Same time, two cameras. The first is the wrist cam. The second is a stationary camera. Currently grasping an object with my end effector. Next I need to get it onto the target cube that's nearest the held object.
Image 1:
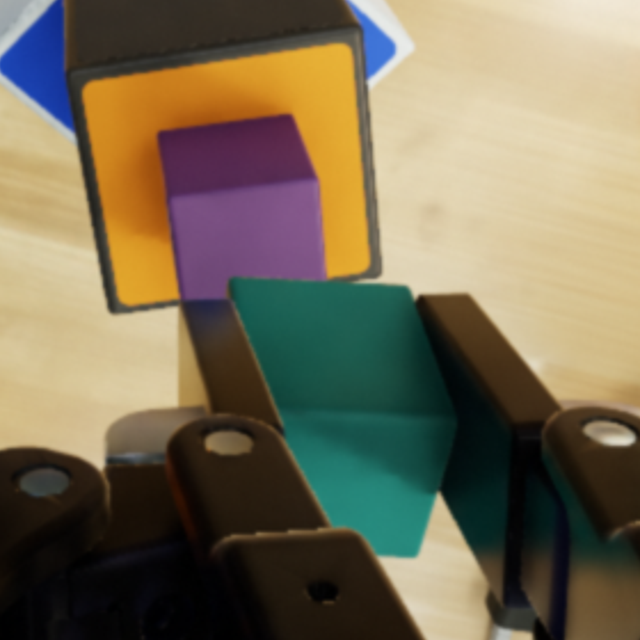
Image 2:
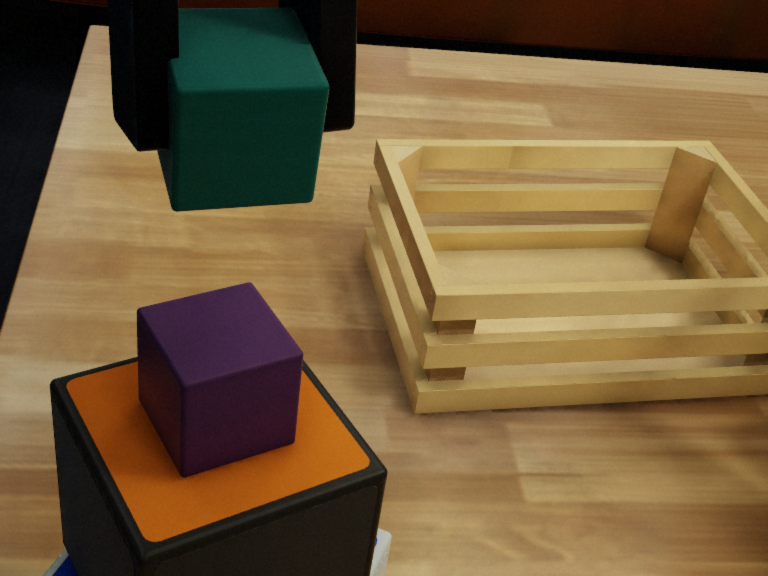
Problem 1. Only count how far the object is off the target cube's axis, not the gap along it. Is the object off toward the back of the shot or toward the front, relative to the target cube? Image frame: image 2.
Toward the back
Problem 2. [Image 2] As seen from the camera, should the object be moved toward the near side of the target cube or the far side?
near
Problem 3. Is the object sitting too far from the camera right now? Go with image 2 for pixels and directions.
Yes
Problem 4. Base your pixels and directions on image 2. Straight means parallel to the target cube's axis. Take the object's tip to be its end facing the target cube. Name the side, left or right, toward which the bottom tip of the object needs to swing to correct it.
right
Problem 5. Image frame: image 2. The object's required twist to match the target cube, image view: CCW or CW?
CCW
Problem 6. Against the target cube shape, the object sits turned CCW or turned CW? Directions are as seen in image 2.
CW
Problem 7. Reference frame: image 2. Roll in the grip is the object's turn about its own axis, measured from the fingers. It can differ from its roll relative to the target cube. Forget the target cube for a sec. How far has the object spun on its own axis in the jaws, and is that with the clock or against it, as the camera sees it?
5 degrees with the clock
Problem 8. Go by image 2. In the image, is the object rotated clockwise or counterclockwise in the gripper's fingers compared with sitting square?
clockwise
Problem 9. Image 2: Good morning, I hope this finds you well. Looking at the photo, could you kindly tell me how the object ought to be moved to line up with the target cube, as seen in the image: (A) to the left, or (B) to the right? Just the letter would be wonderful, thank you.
A
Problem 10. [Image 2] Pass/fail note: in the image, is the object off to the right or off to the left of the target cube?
Off to the right
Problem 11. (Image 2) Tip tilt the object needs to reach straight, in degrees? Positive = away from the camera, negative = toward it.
-6°
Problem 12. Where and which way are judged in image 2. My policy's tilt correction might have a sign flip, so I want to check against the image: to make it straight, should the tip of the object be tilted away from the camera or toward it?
The tip should be tilted toward the camera.
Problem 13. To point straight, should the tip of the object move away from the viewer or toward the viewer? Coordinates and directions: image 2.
toward
